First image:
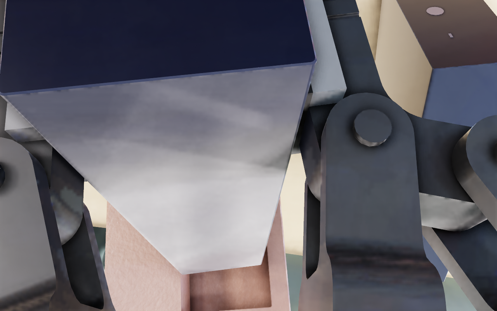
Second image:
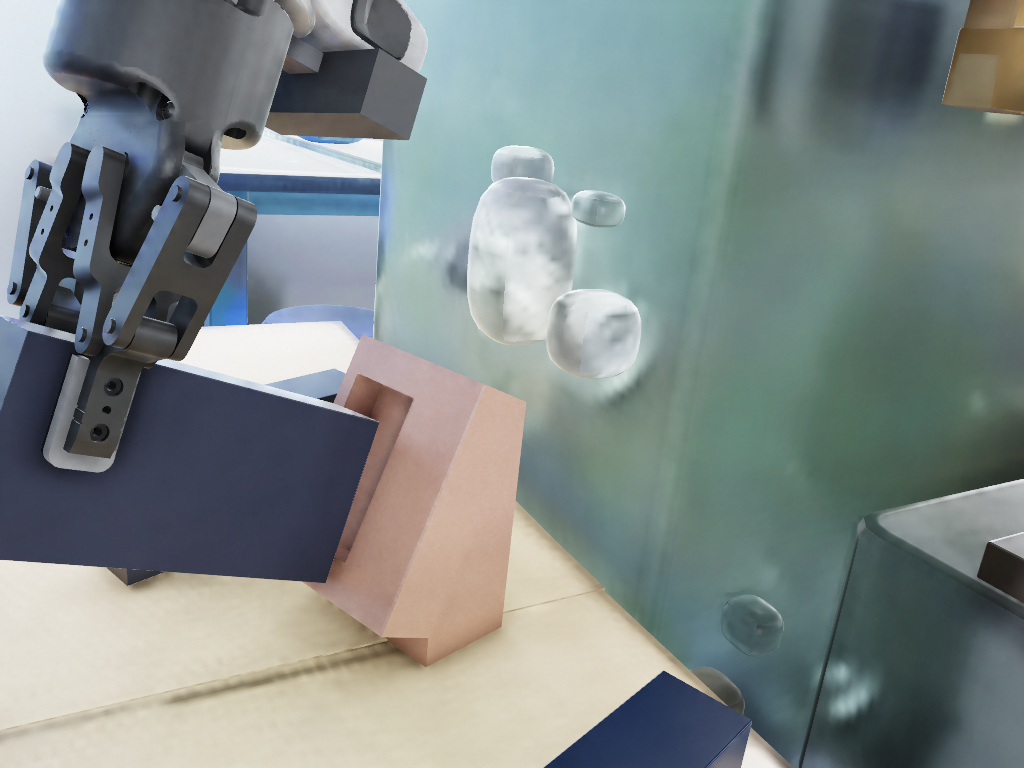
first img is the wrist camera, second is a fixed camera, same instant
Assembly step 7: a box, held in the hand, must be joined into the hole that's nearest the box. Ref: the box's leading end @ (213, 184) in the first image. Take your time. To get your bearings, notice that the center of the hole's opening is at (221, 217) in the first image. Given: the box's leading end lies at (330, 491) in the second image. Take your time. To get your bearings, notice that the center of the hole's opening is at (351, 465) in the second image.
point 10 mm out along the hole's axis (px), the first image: (218, 212)
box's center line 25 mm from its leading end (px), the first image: (209, 165)
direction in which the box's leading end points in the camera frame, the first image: [-0.01, 0.37, 0.93]
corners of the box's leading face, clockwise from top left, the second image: (335, 403), (380, 421), (326, 583), (284, 556)
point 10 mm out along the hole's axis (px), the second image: (336, 461)
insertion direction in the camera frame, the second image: [0.54, 0.24, 0.81]
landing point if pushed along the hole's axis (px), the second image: (343, 493)
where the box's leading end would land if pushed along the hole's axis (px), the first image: (215, 189)

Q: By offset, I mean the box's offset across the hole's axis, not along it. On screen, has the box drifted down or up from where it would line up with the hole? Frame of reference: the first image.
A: Up

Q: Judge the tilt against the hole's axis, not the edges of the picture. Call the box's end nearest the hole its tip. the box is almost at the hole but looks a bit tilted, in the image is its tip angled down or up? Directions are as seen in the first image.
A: its tip is angled down.

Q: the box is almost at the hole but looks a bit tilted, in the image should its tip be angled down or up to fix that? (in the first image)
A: its tip should be angled up.

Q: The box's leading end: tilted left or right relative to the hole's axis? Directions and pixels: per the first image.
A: left

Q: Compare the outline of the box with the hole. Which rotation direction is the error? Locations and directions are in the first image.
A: Counterclockwise
